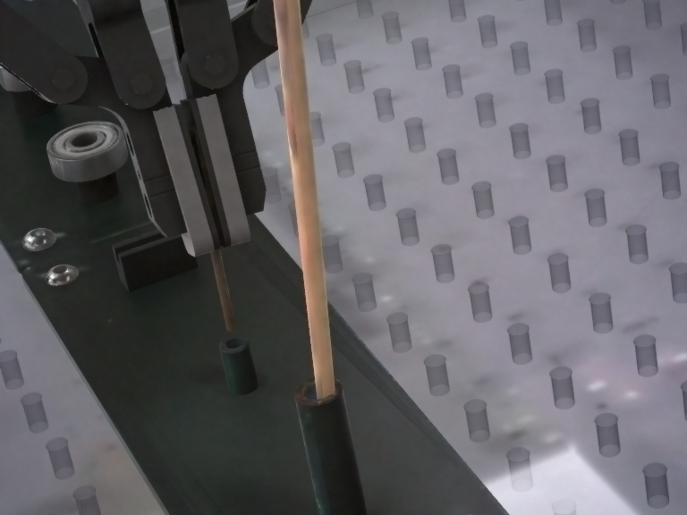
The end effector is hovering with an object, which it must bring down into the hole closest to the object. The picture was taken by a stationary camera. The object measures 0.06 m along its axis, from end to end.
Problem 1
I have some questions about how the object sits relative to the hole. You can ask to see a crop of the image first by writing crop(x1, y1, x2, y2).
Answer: crop(190, 210, 360, 380)
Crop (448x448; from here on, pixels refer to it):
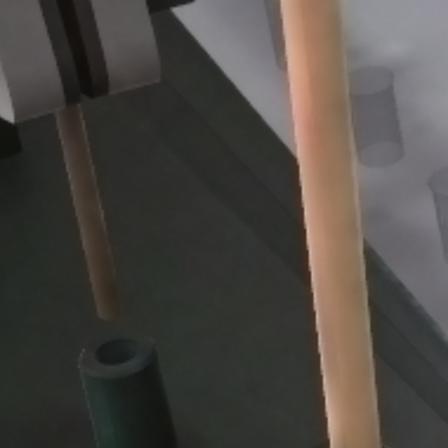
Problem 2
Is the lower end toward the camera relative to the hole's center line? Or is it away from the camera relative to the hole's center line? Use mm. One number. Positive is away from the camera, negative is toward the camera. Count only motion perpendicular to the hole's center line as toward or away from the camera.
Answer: -1.6
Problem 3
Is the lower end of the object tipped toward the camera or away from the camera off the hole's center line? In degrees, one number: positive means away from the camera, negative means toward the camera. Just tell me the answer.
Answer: +1
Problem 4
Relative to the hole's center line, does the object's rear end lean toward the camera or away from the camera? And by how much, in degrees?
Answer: toward, 1°
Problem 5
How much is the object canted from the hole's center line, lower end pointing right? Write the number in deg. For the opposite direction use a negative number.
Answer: 0
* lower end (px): (110, 314)
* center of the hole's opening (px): (117, 351)
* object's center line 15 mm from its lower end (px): (84, 188)
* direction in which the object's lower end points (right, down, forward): [0.15, 0.84, 0.53]
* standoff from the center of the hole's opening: 5.5 mm
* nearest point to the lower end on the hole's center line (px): (107, 306)
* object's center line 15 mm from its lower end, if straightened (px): (82, 188)
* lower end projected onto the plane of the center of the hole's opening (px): (121, 360)
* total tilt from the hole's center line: 1°
